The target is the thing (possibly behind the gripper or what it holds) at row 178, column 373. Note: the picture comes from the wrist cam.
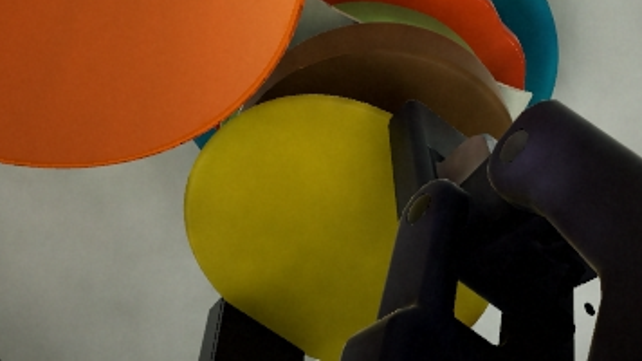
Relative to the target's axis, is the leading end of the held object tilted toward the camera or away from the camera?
Away

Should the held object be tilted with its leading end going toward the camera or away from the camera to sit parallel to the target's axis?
Toward

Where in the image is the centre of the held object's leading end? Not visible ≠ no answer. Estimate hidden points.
(340, 234)

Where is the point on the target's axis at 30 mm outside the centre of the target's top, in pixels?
(381, 286)

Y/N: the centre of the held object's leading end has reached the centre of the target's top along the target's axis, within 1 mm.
No

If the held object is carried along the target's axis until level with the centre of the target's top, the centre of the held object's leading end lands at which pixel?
(339, 179)
